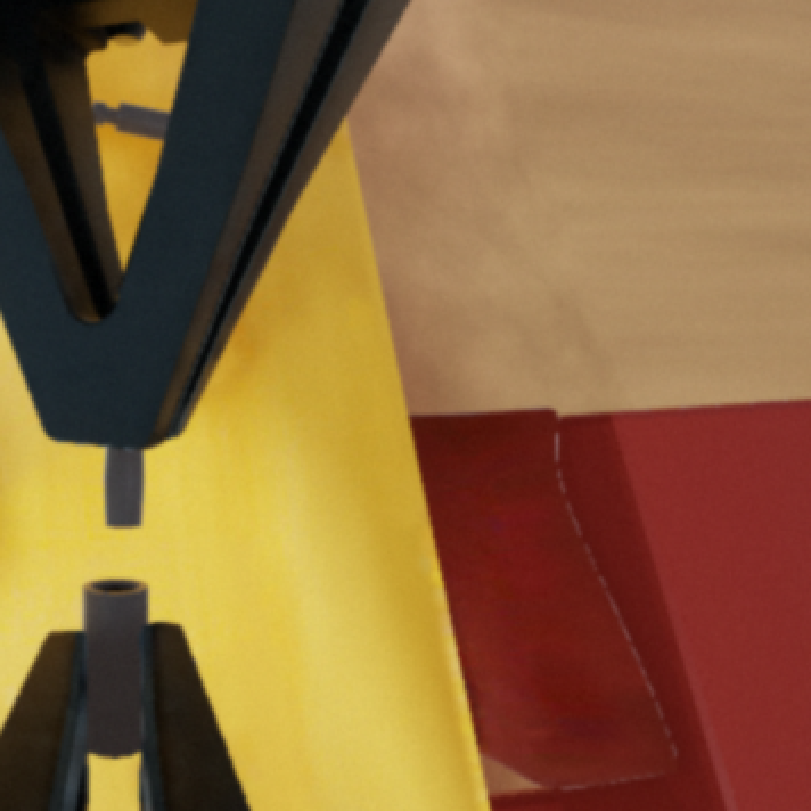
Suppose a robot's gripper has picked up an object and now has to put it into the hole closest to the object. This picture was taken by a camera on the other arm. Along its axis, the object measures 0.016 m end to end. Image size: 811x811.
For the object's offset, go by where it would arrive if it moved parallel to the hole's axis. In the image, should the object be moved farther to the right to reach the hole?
No
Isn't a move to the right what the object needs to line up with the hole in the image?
No
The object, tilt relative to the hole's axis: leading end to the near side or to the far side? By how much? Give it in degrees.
0°
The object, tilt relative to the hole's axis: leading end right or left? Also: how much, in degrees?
Right, 1°
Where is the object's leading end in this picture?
(123, 525)
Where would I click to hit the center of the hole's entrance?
(115, 586)
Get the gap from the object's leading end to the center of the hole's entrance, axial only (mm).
8.2 mm
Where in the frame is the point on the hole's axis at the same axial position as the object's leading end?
(116, 522)
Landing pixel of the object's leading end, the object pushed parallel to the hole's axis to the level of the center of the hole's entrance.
(122, 591)
